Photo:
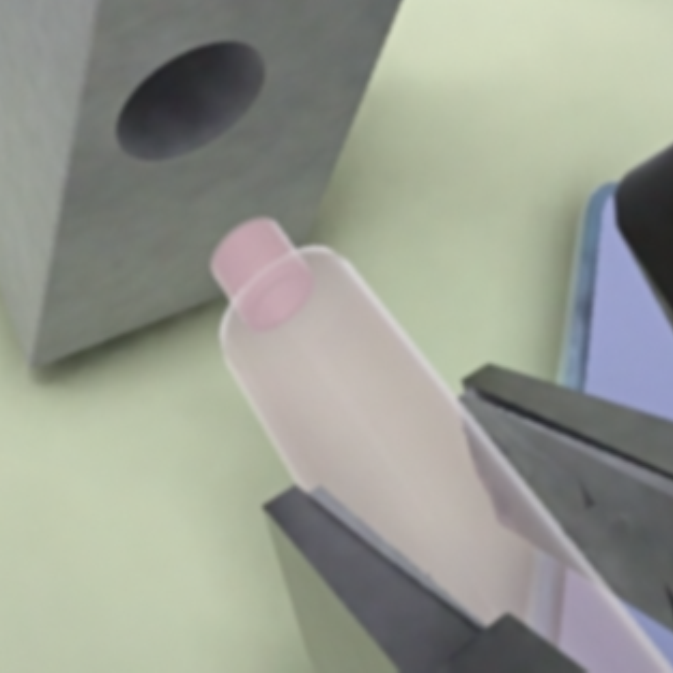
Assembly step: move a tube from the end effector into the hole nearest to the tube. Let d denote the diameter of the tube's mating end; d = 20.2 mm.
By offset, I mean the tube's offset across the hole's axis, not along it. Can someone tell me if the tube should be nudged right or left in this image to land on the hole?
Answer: It should be nudged right.
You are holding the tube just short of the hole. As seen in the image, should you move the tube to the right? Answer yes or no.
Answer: Yes
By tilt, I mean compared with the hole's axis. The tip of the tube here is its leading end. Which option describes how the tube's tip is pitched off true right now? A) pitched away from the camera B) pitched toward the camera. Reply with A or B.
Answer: A
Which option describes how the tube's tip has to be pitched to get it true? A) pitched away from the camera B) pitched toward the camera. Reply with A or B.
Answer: B
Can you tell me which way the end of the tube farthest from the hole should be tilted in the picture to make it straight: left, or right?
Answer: Left
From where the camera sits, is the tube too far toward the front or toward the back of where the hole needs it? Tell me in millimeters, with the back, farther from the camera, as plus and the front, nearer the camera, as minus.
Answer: +11.2 mm
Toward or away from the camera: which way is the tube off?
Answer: Away from the camera
